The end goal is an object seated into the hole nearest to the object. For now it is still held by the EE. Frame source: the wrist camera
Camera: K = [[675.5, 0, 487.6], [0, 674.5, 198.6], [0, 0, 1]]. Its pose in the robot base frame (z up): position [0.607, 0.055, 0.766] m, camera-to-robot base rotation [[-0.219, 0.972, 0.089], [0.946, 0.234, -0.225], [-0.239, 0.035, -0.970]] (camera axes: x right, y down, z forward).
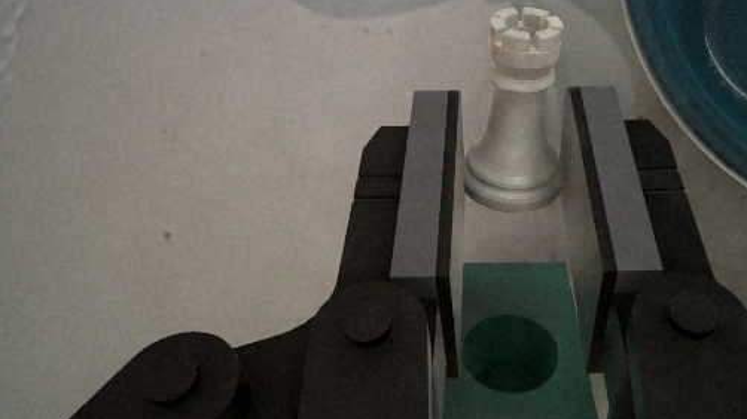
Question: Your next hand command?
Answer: Move the object 3 mm right and 7 mm towards the camera. Then guide it straight in.

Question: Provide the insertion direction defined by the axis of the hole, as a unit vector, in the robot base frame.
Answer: [0.83, 0.00, -0.56]

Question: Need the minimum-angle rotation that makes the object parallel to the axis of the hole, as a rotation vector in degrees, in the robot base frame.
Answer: [0, 0, 1]

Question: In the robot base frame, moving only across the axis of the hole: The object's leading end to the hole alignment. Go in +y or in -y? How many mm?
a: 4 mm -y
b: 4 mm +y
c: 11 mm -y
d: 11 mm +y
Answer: b

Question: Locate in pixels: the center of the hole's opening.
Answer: [510, 351]

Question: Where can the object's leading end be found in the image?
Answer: [510, 182]

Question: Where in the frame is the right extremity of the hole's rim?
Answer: [558, 356]

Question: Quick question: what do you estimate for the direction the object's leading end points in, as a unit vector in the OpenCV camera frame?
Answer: [-0.06, 0.78, 0.63]

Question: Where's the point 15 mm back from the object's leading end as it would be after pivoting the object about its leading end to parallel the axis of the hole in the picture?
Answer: [516, 105]

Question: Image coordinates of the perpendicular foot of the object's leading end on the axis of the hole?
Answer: [524, 211]

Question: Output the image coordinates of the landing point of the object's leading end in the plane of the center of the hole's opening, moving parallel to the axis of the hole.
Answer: [499, 321]

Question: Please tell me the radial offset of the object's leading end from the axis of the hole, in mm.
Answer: 8

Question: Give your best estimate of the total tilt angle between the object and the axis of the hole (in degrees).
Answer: 1
